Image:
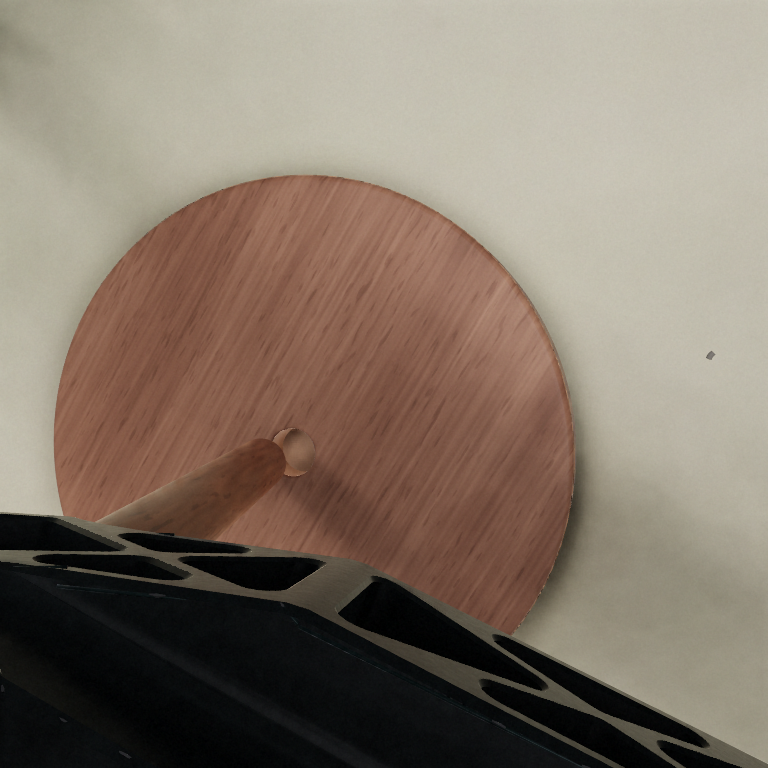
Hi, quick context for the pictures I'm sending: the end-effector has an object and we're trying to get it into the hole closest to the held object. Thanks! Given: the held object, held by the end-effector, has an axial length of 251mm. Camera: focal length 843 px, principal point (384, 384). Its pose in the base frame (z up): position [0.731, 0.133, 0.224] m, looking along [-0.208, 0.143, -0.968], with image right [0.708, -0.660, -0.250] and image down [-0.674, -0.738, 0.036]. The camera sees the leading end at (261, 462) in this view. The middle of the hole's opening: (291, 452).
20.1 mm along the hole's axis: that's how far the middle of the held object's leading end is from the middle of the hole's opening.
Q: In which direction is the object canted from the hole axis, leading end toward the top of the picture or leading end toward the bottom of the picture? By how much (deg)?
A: Up, 4°
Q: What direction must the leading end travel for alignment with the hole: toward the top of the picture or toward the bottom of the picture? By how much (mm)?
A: Up, 0.1 mm
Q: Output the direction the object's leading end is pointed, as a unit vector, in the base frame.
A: [-0.17, 0.15, -0.98]
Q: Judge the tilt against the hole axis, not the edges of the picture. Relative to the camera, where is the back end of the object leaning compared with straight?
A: Toward the camera
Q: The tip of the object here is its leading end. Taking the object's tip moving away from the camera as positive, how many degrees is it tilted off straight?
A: 12°
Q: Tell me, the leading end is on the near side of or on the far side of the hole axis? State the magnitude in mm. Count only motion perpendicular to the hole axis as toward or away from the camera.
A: 0.0 mm
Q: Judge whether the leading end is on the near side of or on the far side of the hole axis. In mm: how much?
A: 0.0 mm
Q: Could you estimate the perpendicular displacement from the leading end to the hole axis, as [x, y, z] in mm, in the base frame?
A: [0.0, 0.1, 0.0]
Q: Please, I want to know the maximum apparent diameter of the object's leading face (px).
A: 50 px
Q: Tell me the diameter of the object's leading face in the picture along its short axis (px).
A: 49 px
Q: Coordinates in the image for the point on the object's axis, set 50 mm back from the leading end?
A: (213, 498)
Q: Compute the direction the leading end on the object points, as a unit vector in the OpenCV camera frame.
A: [0.03, -0.03, 1.00]
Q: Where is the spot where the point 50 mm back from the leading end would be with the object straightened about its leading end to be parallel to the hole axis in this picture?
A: (154, 497)
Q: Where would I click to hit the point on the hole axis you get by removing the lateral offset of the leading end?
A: (261, 462)
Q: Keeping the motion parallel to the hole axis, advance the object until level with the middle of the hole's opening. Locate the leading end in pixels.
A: (291, 453)
